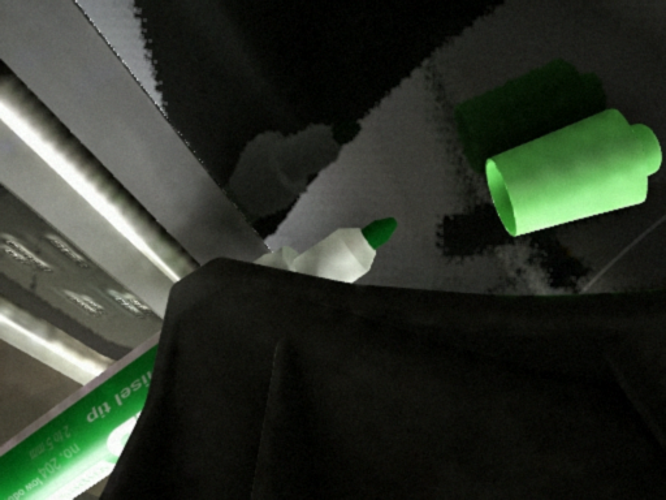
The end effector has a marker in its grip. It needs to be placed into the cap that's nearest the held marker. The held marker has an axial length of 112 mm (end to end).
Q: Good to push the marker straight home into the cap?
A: No. Tilt the marker's rear end 16° up in the image and 5° towards the camera, pivoting on its leading end. Move the marker 2.2 mm down in the image and 10.5 mm away from the camera. Then slide it straight in.
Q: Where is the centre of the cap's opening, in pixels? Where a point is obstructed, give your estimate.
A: [500, 197]
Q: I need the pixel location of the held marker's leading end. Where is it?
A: [395, 220]
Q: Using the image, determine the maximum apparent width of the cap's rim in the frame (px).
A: 74 px
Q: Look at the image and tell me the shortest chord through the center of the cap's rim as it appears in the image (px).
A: 16 px
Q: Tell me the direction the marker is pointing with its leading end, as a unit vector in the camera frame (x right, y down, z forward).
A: [0.80, -0.57, -0.18]
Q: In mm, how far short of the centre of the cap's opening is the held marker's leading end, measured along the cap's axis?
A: 20.4 mm
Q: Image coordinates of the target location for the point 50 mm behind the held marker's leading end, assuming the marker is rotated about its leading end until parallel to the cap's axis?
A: [137, 308]
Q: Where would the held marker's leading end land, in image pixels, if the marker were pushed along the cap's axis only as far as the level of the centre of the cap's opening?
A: [509, 181]
